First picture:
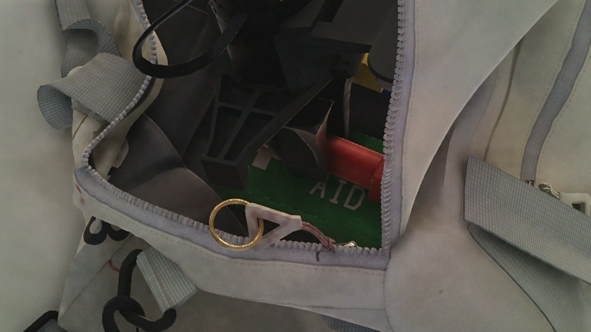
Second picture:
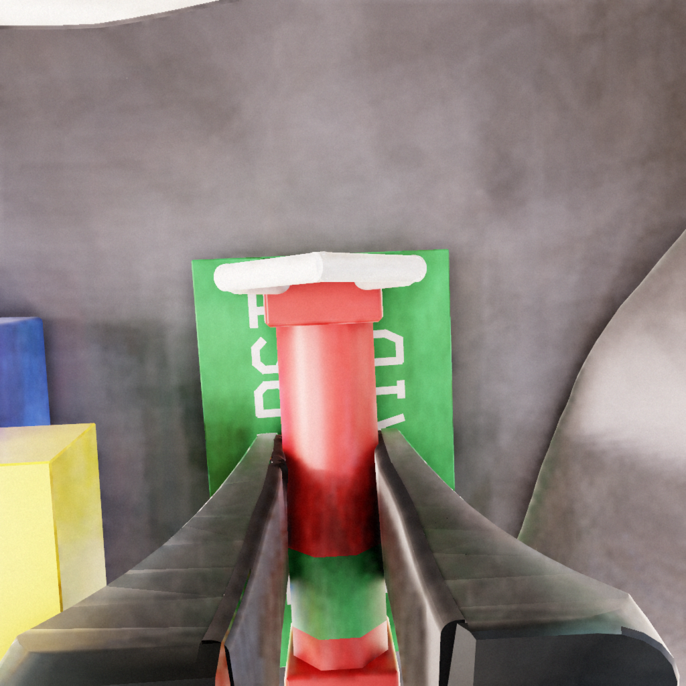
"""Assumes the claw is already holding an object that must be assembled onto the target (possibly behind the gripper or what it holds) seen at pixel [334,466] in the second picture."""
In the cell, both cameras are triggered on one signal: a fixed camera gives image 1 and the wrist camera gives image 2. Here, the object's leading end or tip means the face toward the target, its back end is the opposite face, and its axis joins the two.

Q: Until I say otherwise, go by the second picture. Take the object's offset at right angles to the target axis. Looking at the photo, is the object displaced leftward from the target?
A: Yes

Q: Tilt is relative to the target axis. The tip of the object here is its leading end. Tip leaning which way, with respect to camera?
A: Away from the camera.

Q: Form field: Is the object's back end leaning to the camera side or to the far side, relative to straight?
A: The back end leans 6.0° to the camera side.

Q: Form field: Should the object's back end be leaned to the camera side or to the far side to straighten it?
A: The back end should be leaned 6.0° to the far side.

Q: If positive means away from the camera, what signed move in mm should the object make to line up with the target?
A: +1.0 mm

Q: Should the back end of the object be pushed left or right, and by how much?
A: Right, 4.5°
